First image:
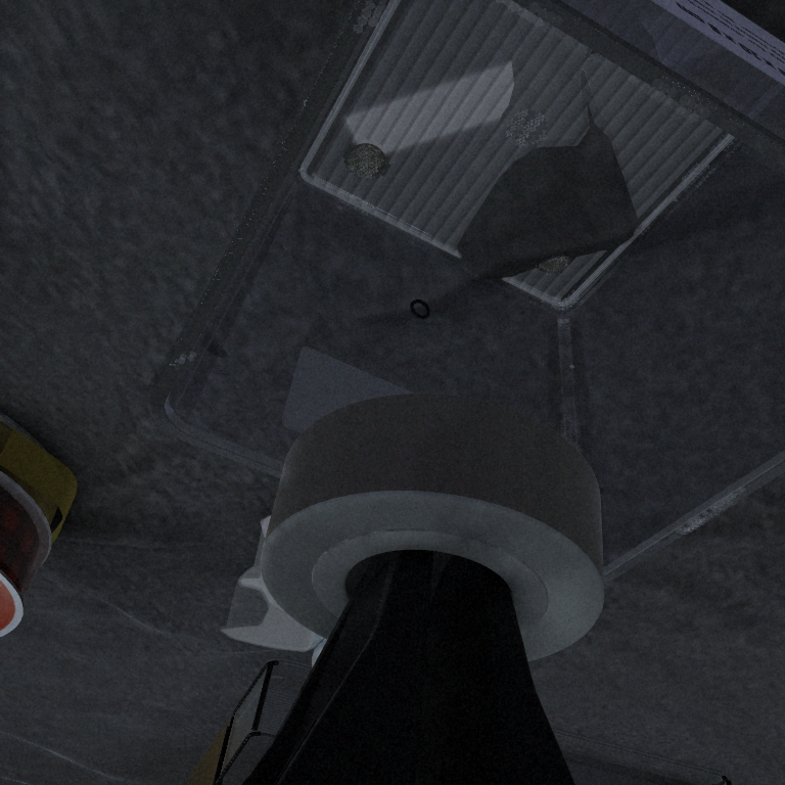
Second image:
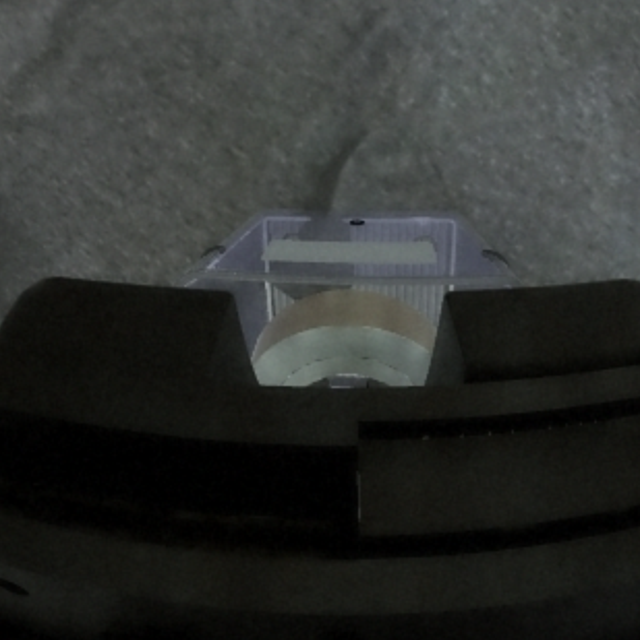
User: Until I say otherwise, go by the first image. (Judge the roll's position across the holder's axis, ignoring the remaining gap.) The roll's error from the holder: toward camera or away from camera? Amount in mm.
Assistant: Away from camera, 20.9 mm.
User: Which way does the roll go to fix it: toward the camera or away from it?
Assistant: Toward the camera, 20.9 mm.
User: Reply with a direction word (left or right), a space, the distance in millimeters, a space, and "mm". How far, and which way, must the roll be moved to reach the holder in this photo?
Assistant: right 13.7 mm
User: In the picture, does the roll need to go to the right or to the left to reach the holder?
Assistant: It needs to go to the right.
